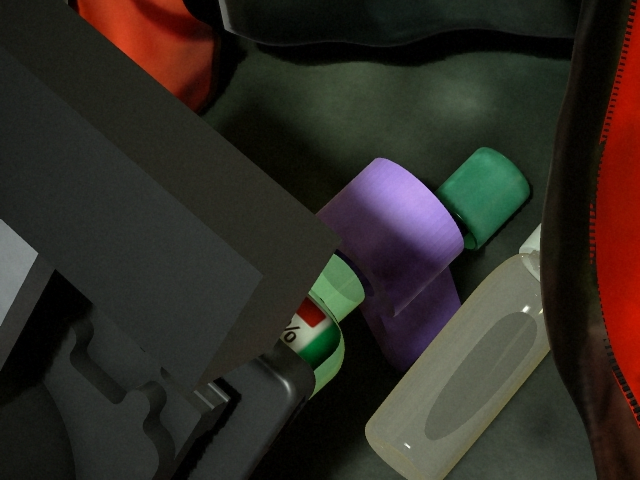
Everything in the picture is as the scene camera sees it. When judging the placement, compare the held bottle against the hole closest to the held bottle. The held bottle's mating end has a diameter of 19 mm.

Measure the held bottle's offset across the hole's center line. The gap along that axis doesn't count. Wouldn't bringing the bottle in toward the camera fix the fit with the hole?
Yes
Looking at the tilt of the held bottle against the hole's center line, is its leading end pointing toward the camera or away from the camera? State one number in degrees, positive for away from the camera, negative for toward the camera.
+8.8
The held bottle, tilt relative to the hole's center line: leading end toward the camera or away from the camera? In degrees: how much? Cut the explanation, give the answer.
away, 8.8 deg
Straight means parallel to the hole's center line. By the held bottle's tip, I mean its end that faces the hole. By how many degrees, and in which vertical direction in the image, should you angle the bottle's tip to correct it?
2.0° up
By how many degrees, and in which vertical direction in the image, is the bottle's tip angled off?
2.0° down
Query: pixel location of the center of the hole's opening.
[349, 270]
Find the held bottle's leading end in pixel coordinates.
[340, 276]
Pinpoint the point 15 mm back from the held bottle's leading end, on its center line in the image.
[303, 308]
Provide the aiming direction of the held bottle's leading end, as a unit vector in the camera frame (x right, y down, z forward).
[0.70, -0.60, 0.38]
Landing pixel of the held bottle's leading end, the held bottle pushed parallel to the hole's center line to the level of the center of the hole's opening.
[345, 271]
